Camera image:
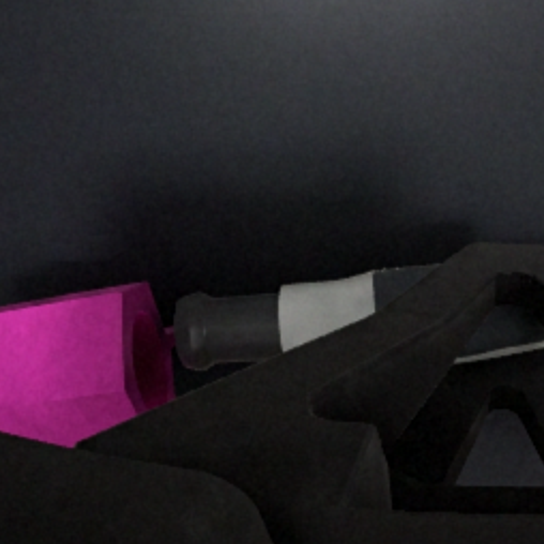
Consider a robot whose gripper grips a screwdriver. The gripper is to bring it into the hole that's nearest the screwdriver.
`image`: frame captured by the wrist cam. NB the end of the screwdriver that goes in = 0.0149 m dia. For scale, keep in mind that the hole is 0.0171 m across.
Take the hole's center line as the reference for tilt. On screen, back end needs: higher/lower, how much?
Higher, 5°
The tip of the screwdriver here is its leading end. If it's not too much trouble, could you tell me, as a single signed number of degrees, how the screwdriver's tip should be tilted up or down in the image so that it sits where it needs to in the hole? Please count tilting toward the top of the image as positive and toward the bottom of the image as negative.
-5°
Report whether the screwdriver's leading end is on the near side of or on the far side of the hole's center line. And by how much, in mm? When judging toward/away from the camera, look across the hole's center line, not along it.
Far side, 7.6 mm
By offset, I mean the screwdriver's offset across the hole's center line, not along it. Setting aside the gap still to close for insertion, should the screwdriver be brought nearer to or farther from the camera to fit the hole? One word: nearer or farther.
nearer
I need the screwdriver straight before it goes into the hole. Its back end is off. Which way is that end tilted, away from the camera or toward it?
Toward the camera.
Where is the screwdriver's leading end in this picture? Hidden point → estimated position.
(185, 332)
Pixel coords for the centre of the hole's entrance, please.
(150, 364)
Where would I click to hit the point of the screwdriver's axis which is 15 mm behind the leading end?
(266, 326)
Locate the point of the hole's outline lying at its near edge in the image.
(133, 368)
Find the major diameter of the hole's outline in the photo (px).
108 px
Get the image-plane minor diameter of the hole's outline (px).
32 px
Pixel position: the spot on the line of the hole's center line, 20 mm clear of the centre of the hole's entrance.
(265, 347)
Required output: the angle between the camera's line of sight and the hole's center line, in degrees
72°
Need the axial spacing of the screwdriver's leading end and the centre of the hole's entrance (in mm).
4.9 mm
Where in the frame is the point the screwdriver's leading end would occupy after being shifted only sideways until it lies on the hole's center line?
(178, 360)
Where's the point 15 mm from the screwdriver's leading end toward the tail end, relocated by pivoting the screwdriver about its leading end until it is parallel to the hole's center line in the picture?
(266, 319)
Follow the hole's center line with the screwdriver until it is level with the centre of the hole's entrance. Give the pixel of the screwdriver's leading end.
(159, 335)
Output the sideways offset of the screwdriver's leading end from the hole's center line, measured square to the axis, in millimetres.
8.8 mm
